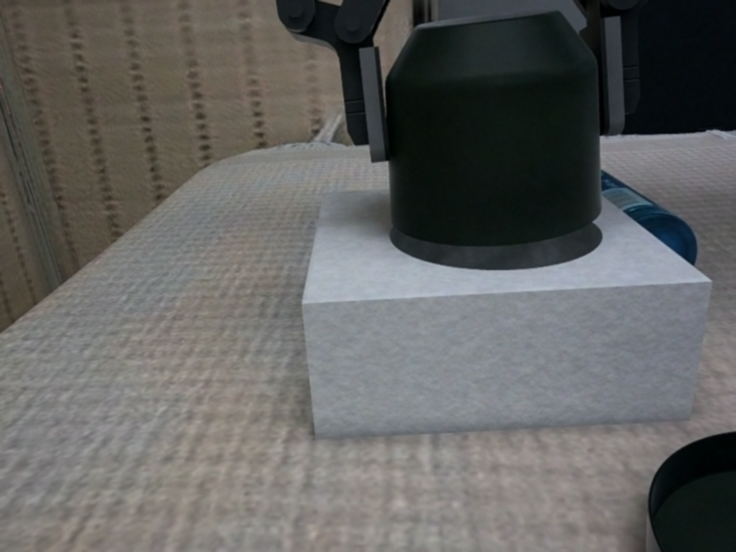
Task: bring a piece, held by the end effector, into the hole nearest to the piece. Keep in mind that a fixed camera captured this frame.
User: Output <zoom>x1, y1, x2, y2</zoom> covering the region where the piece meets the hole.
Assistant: <zoom>230, 0, 670, 440</zoom>
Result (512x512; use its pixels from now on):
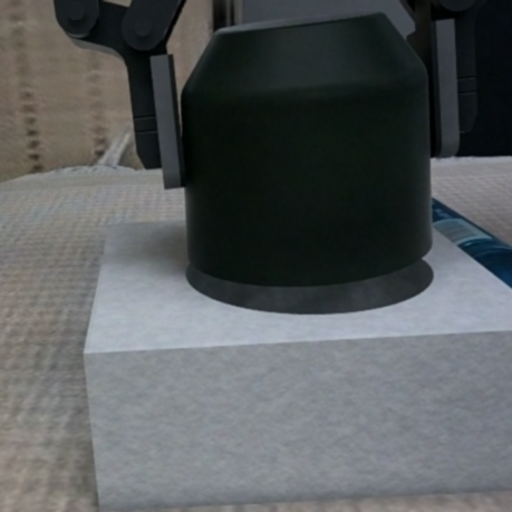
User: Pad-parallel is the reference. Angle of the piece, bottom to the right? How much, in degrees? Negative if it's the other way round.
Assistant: 0
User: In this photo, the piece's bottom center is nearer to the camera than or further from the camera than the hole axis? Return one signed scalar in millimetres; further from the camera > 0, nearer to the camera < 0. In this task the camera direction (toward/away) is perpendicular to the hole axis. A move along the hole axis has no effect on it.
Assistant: 1.5
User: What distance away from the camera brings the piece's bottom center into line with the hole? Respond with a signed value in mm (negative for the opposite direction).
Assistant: -1.5
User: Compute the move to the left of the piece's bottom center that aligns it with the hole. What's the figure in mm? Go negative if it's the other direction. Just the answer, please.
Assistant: -0.1
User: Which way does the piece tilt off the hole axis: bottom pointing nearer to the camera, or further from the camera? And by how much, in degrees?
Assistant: 1° further
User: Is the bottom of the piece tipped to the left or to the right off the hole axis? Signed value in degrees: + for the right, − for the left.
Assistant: 3
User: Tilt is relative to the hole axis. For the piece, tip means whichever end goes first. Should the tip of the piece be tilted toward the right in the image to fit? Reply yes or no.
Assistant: no
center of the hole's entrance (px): [305, 268]
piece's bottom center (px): [305, 243]
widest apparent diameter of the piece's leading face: 246 px
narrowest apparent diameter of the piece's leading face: 76 px
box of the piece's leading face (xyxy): [187, 209, 432, 287]
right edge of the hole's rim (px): [432, 269]
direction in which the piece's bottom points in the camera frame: [0.11, 0.91, 0.39]
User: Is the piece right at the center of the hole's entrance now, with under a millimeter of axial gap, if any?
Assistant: no
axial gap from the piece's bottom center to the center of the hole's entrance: 8.1 mm
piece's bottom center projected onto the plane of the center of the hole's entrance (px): [305, 267]
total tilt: 3°
